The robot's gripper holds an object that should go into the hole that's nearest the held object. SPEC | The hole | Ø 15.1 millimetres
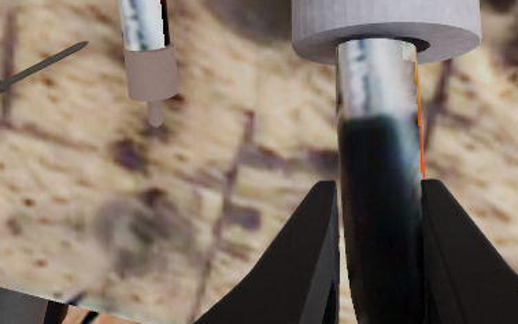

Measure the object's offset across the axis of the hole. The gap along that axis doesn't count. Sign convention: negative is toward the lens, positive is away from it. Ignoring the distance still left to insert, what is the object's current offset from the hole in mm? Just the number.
-4.9
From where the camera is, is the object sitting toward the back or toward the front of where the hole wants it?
front
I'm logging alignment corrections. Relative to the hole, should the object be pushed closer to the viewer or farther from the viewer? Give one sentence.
It should be pushed farther from the viewer.
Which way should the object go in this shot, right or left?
It should go right.
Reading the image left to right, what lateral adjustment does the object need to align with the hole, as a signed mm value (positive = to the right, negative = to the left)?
+1.8 mm
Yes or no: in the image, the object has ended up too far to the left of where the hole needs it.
Yes
